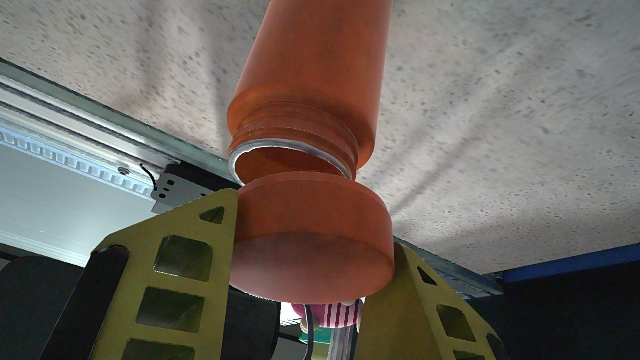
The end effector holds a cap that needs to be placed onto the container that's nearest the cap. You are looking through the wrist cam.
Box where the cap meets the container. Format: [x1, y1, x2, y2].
[170, 20, 510, 360]
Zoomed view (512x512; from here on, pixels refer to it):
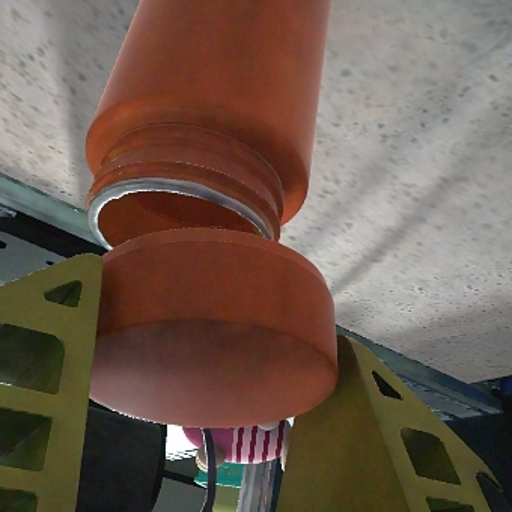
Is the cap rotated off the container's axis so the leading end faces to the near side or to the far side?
Far side
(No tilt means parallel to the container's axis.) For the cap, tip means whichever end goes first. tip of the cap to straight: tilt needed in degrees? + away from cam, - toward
-7°
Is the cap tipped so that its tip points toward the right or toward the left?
Its tip points toward the left.
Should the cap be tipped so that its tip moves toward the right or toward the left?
Its tip should move toward the right.
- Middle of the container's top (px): (179, 241)
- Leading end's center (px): (207, 300)
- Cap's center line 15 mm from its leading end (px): (204, 368)
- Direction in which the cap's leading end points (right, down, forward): [0.03, -0.80, 0.60]
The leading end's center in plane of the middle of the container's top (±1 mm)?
No
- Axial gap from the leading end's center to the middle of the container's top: 12.2 mm
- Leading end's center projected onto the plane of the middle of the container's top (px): (218, 250)
